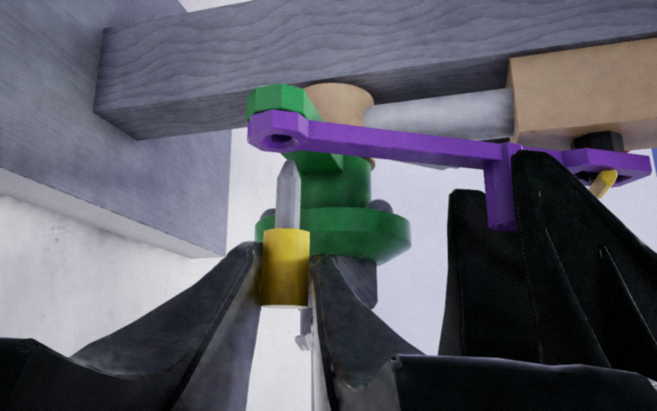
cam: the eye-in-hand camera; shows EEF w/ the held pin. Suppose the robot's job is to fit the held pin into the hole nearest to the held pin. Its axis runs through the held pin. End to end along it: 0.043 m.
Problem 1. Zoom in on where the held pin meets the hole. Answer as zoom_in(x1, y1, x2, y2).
zoom_in(210, 70, 380, 240)
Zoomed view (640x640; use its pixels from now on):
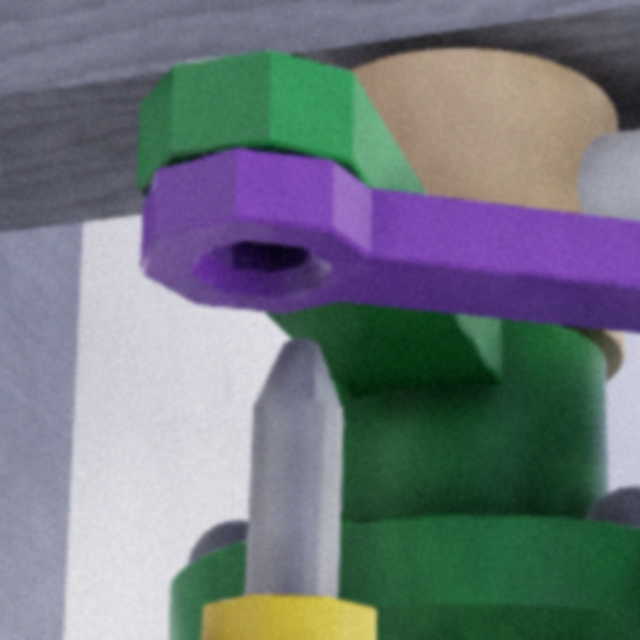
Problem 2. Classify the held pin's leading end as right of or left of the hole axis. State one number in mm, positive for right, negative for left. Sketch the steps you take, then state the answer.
Leading end at [301, 342], hole at [260, 268]
Gap along the axis ≈ 5.4 mm
Pushed straight in, it lands at [302, 279]
Its miss has a component of 42.0 px right
Scale that way ≈ 12.59 px/mm
Offset = 42.0 / 12.59 = 3.3 mm
=> 3.3
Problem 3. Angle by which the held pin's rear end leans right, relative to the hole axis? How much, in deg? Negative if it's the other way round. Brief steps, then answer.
Leading end at [301, 342]
20 mm back along its center line: [292, 587]
If it were straight, that would be at [297, 588]
The difference has a component of 4.9 px left
At about 13.06 px/mm, that's 4.9 / 13.06 = 0.4 mm
Its rear end leans asin(0.4 / 20) = 1° that way, so its leading end points right
=> -1
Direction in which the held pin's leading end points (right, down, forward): [0.01, -0.96, 0.27]
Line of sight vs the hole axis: 68°
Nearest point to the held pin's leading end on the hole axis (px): [259, 332]
